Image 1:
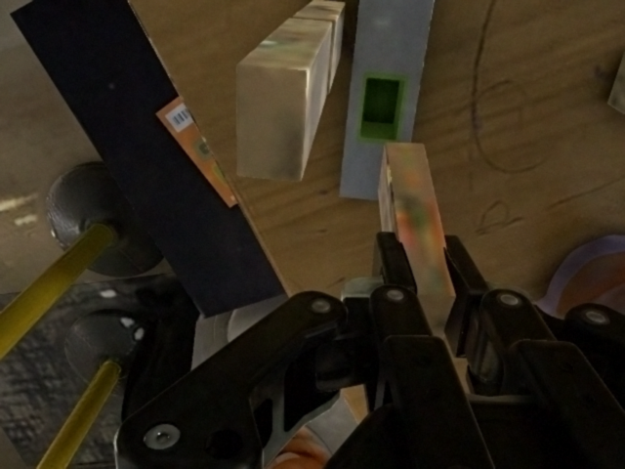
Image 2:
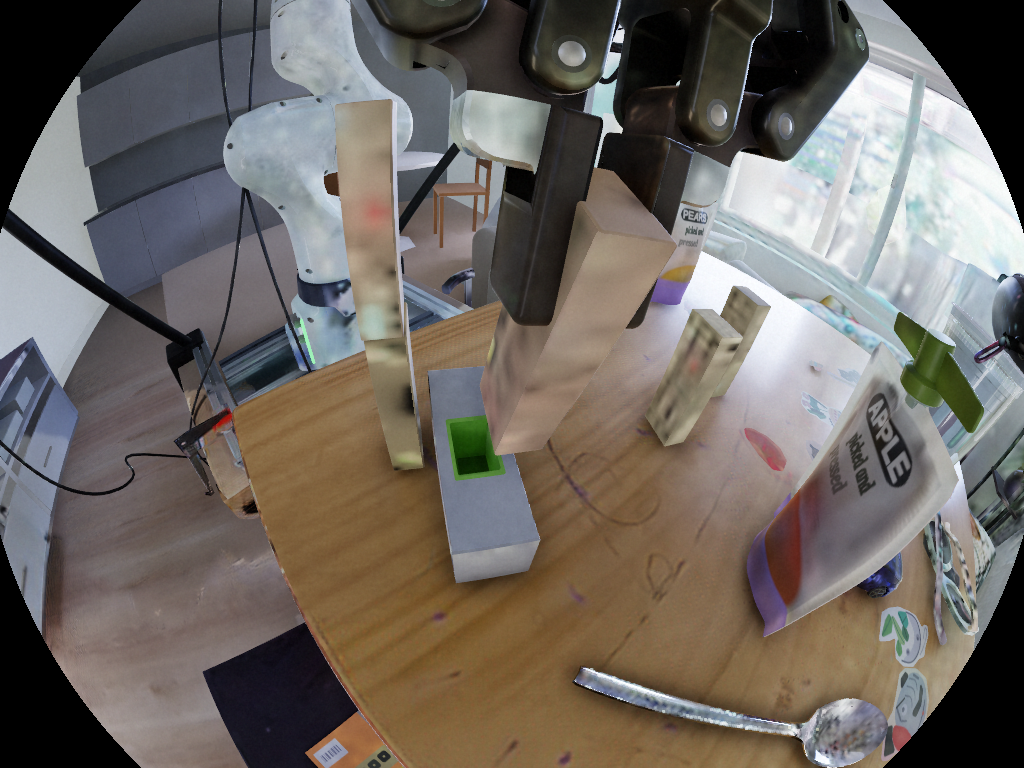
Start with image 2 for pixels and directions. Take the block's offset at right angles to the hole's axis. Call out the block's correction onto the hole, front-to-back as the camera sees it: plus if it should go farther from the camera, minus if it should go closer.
+12.0 mm

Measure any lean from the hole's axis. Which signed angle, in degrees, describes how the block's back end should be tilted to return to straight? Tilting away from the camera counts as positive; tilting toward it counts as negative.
+14°

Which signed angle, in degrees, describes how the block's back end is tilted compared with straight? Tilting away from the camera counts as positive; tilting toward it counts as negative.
-14°

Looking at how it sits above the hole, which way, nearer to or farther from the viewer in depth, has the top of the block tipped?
Toward the viewer

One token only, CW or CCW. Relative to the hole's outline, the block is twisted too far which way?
CCW

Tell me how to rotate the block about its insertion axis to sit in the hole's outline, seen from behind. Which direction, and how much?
Clockwise, 2 degrees

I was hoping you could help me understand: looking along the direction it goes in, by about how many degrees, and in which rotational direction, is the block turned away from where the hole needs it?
2° counterclockwise

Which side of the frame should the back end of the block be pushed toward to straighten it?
Left

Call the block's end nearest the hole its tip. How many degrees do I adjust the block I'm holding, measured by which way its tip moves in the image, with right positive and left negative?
8°

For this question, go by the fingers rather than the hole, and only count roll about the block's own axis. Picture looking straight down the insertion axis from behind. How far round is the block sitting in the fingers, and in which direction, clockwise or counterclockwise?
2° counterclockwise

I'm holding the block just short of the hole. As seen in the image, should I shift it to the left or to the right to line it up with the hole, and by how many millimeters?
To the left, 11.7 mm

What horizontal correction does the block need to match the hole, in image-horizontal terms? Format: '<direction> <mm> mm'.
left 11.7 mm

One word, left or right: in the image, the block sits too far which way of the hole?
right
